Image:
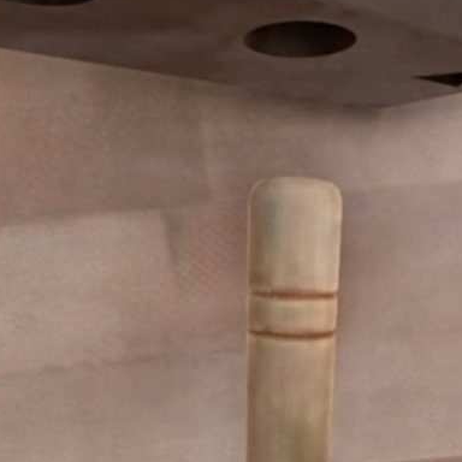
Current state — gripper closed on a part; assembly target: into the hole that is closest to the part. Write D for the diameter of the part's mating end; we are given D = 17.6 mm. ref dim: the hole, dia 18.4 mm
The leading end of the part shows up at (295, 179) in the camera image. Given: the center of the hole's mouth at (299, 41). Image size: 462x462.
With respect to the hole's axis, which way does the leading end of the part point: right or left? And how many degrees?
0°

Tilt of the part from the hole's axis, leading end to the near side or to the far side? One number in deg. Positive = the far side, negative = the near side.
5

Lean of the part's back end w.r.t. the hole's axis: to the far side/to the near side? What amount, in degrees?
5° to the near side

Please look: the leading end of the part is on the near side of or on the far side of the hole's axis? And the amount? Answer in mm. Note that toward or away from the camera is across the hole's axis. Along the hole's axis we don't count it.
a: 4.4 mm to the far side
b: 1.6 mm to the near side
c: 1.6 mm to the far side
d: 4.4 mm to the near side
a

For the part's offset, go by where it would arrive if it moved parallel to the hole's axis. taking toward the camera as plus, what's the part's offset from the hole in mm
-4.4 mm

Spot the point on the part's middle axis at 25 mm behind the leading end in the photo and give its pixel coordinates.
(291, 314)

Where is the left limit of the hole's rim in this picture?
(242, 41)

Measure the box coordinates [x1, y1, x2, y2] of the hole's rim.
[242, 20, 356, 58]

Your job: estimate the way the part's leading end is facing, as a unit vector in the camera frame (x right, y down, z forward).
[0.02, -0.98, -0.19]

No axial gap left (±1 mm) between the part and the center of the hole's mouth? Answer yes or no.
no

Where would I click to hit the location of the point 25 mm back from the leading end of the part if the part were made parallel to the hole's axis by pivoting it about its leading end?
(292, 312)

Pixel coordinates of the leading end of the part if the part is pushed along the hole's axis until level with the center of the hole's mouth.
(297, 49)

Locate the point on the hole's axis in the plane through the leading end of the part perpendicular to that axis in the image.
(296, 178)
